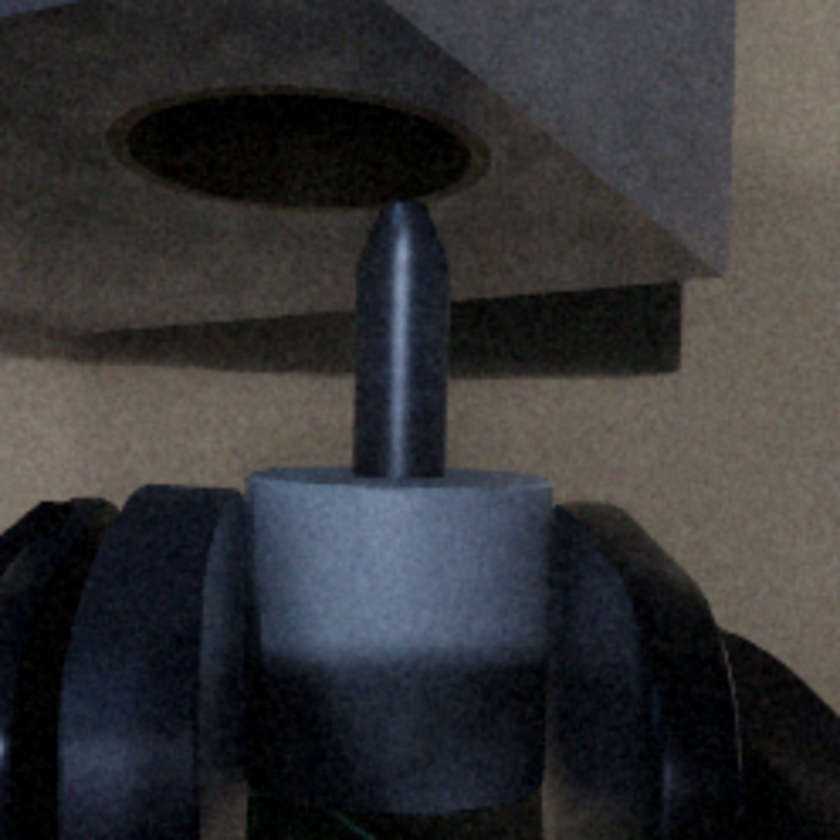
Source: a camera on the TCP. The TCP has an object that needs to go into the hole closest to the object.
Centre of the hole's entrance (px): (299, 156)
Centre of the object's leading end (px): (404, 201)
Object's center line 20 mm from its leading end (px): (397, 515)
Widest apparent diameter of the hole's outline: 344 px
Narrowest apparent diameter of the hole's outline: 112 px
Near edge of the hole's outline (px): (296, 94)
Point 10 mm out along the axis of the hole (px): (292, 316)
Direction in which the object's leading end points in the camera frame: [0.02, -0.99, -0.14]
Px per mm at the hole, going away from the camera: 5.3
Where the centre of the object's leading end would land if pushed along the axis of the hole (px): (405, 177)
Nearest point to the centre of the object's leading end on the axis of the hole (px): (298, 180)
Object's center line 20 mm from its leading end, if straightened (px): (391, 514)

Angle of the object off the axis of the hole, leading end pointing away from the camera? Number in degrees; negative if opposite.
-12

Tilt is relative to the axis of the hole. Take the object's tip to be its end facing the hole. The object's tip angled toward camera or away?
toward

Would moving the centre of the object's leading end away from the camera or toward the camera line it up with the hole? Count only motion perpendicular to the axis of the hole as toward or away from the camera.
Toward

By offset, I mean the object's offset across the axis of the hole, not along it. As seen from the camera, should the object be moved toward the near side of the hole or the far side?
near

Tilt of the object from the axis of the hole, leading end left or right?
Left

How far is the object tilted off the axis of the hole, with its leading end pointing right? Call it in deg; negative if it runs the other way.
-2

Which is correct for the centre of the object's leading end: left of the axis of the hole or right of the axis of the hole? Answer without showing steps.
Right

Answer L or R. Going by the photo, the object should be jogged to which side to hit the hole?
L
